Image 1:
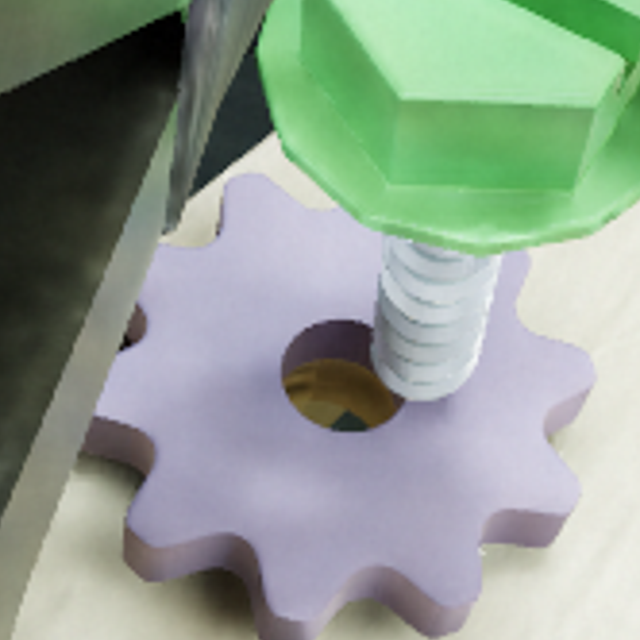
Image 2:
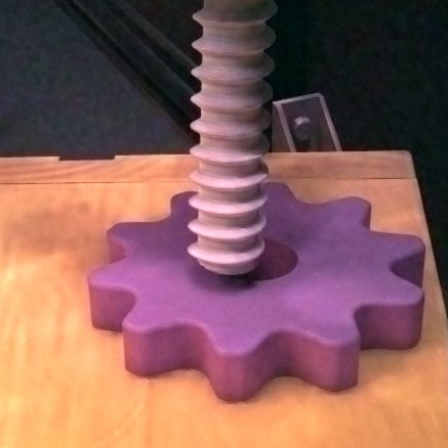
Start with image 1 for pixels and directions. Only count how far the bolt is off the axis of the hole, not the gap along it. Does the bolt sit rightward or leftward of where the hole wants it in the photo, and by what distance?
Rightward, 7.0 mm
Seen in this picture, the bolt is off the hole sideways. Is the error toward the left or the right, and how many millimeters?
Toward the right, 7.0 mm
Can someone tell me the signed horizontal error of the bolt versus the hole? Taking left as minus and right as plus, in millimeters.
+7.0 mm
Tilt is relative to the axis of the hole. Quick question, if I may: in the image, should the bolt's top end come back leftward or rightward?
It should come back 5° rightward.
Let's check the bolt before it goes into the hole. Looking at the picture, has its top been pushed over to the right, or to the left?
Left
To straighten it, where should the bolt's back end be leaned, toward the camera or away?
It should be leaned away from the camera.
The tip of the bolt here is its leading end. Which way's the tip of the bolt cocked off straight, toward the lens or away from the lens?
Away
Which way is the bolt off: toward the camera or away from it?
Away from the camera, 3.2 mm.
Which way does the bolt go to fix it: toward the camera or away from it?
Toward the camera, 3.2 mm.
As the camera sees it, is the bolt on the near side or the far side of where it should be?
the far side
